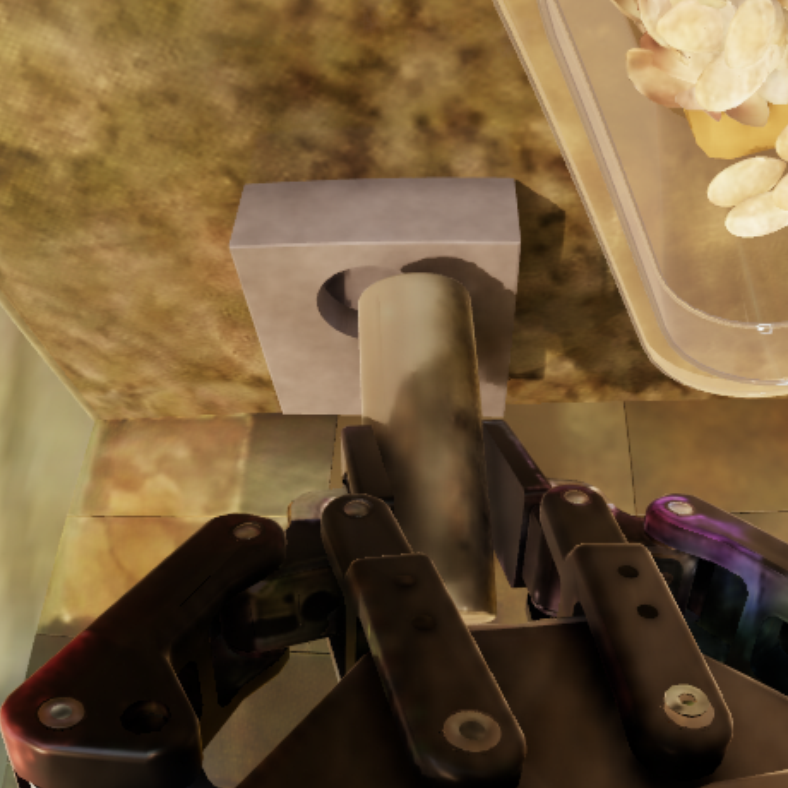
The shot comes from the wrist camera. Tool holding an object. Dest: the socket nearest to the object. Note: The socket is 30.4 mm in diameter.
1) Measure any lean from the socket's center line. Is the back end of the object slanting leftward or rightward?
It slants rightward.
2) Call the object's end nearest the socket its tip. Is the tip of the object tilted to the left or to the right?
The tip is tilted to the left.
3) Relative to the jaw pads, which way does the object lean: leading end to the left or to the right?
right
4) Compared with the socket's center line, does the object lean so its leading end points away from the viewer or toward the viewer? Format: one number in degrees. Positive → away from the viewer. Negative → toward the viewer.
-10
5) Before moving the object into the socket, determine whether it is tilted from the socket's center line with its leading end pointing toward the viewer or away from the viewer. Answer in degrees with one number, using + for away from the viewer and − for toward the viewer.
-10
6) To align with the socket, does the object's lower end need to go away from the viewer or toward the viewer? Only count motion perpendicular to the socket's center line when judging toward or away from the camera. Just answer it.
away
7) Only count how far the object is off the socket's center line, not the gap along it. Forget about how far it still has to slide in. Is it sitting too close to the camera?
Yes
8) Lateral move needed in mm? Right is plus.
-10.1 mm
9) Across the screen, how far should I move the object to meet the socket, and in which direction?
10.1 mm to the left
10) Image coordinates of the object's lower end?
(413, 300)
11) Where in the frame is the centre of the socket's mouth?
(374, 305)
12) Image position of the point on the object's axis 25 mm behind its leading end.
(420, 393)
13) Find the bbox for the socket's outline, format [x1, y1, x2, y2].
[316, 265, 431, 340]
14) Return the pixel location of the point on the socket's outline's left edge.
(316, 302)
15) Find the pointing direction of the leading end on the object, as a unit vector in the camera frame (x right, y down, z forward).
[-0.01, -0.94, 0.34]
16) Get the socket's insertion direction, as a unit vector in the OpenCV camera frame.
[0.11, -0.86, 0.50]
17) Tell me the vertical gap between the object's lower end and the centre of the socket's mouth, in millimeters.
7.5
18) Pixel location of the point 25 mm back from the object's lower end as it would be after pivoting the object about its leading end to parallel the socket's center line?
(410, 383)
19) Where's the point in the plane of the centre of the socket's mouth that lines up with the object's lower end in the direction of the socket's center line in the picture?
(414, 278)
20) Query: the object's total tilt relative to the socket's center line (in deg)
12
